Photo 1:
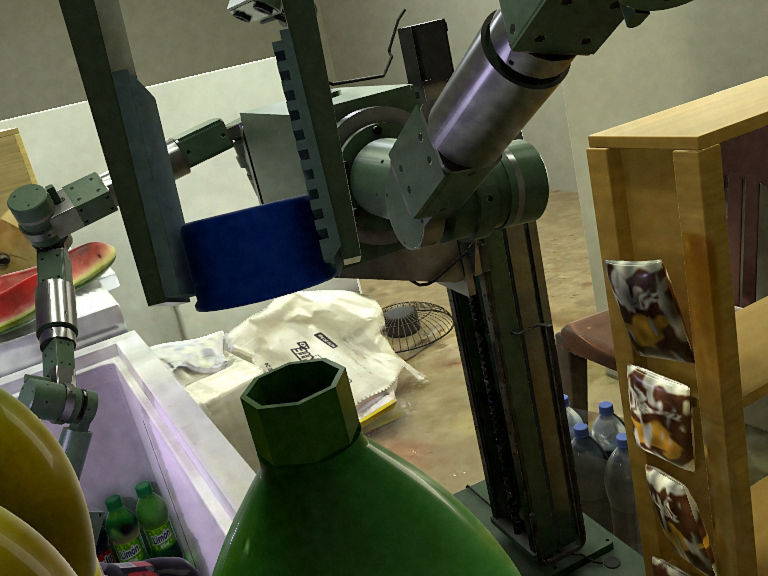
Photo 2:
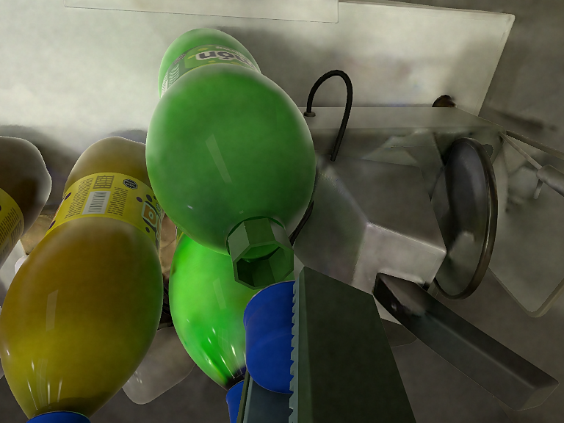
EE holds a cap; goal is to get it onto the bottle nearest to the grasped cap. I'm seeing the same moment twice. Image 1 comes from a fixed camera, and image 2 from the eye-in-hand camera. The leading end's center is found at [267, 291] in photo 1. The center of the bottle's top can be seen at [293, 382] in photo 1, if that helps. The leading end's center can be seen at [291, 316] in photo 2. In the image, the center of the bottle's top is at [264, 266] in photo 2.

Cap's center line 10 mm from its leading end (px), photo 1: [256, 246]
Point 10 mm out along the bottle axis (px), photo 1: [282, 343]
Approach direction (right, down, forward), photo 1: [0.21, 0.93, 0.31]
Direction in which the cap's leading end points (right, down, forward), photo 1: [0.23, 0.96, 0.14]
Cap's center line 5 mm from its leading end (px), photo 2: [292, 328]
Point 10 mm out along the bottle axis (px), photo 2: [269, 285]
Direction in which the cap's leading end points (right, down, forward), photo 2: [-0.08, -0.50, 0.86]
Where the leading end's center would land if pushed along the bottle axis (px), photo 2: [274, 267]
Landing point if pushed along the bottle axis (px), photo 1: [295, 389]
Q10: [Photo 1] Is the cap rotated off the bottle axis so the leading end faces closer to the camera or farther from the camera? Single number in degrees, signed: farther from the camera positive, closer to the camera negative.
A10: -10
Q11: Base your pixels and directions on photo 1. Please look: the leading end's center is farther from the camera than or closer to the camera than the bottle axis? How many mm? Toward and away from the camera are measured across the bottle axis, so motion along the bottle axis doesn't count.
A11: 4 mm closer
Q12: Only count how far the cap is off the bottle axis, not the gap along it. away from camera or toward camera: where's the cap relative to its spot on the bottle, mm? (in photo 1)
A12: toward camera, 4 mm
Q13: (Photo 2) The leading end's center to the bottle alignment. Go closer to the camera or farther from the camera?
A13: Closer
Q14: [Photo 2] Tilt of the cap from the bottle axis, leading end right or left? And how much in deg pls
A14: 8 deg right
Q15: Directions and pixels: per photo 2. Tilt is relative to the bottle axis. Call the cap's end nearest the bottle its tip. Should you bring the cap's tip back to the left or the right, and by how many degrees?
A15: The left, 8°
